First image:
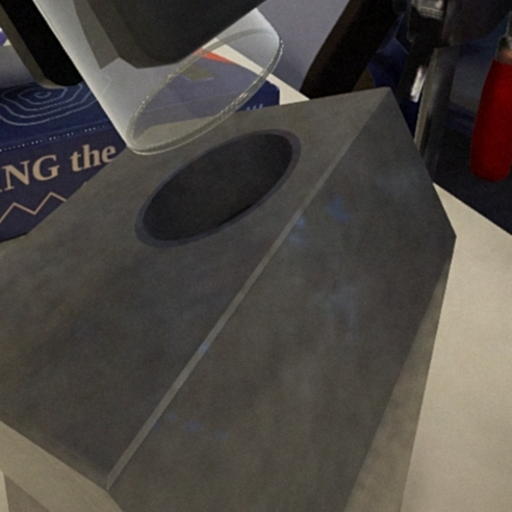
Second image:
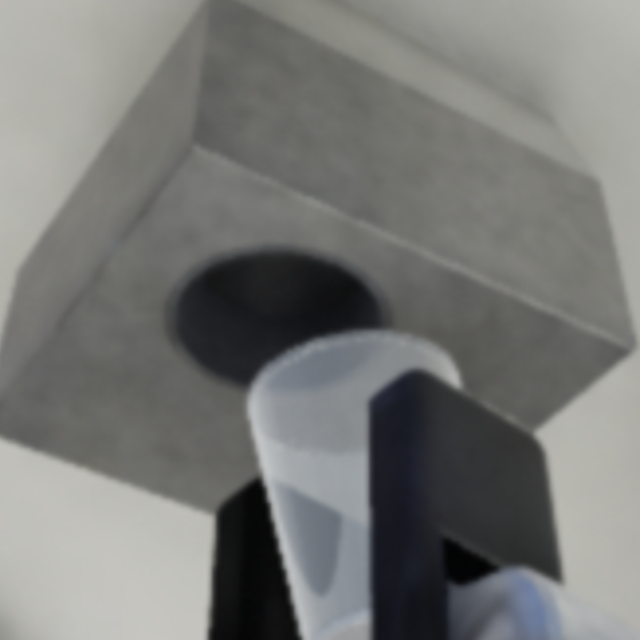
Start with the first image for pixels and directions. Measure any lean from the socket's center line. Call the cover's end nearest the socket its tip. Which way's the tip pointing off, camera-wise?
Away from the camera.
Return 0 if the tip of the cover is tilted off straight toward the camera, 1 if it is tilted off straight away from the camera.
1
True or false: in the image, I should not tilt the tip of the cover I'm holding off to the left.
False
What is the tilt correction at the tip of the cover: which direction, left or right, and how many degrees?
Left, 7°
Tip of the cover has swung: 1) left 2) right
2
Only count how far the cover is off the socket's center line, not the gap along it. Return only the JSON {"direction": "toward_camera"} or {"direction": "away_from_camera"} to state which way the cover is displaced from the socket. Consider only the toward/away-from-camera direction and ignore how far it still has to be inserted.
{"direction": "toward_camera"}
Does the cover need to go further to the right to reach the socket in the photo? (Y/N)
N
